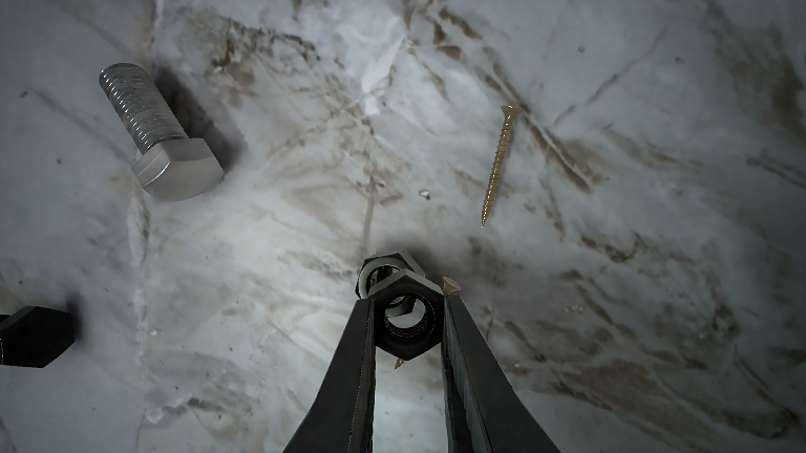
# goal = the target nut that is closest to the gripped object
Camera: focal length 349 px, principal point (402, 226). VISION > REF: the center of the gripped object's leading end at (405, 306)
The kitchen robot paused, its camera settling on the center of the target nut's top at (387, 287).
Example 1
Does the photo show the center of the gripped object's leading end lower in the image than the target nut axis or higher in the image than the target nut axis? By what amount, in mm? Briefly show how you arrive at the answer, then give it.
Leading end at (405, 306), target nut at (387, 287)
Gap along the axis ≈ 9.8 mm
Pushed straight on, it lands at (409, 297)
Its miss has a component of 9.4 px down in the image
Scale that way ≈ 2.99 px/mm
Offset = 9.4 / 2.99 = 3.1 mm
Answer: Lower, 3.1 mm

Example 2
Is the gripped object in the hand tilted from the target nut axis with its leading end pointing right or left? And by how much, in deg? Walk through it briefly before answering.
Leading end at (405, 306)
10 mm back along its center line: (406, 317)
If it were straight, that would be at (399, 317)
The difference has a component of 6.4 px right
At about 3.64 px/mm, that's 6.4 / 3.64 = 1.8 mm
Its rear end leans asin(1.8 / 10) = 10° that way, so its leading end points left
Answer: Left, 10 deg

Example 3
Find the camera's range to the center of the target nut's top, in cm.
11.7 cm

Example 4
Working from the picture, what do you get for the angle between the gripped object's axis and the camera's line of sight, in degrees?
17 deg

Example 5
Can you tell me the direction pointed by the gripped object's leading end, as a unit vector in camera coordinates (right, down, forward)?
[-0.02, -0.08, 1.00]
